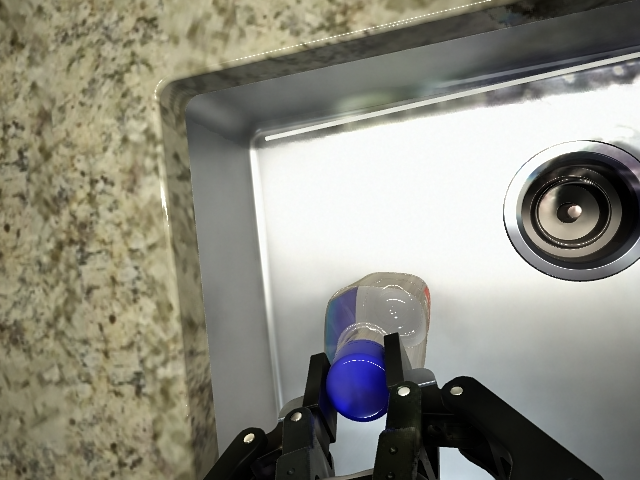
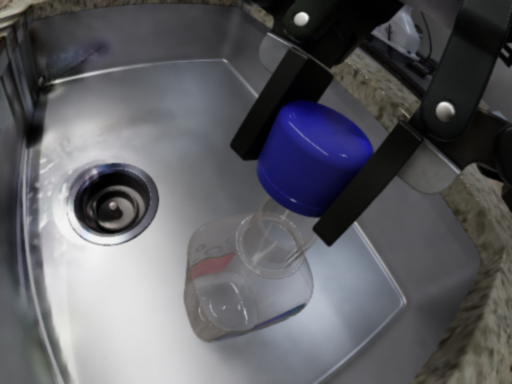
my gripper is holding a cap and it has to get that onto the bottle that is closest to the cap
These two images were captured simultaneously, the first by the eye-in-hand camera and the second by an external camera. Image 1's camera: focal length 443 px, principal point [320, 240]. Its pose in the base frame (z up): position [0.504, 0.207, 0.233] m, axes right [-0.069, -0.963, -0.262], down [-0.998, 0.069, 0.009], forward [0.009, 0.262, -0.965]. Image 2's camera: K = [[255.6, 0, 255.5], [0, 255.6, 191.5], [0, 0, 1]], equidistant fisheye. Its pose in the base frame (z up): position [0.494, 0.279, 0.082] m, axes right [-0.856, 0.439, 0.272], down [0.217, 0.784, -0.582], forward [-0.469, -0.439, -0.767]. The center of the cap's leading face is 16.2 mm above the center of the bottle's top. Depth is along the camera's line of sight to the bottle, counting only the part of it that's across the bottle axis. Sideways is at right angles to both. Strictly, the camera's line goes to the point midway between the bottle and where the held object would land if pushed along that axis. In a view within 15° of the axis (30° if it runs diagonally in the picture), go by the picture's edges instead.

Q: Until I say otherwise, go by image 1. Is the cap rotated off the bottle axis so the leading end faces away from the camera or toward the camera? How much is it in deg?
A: 1 degree toward
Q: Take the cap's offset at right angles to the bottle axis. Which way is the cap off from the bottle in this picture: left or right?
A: right
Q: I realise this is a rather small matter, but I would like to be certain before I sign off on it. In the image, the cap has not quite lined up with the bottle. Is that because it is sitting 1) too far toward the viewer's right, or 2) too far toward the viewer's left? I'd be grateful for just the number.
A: 1
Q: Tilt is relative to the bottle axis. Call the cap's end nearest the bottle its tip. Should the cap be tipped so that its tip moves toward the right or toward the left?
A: Its tip should move toward the right.
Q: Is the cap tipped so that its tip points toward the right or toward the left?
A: Its tip points toward the left.
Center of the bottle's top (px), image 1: [358, 360]
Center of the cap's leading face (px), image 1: [364, 371]
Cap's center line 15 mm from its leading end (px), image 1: [361, 383]
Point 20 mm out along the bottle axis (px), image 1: [351, 372]
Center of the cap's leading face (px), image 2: [301, 179]
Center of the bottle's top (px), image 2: [289, 219]
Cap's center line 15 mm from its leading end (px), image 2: [321, 144]
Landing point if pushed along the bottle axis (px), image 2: [283, 206]
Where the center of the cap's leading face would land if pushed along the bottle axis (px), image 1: [369, 361]
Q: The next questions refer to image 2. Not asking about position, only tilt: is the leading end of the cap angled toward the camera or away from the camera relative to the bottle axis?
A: Toward
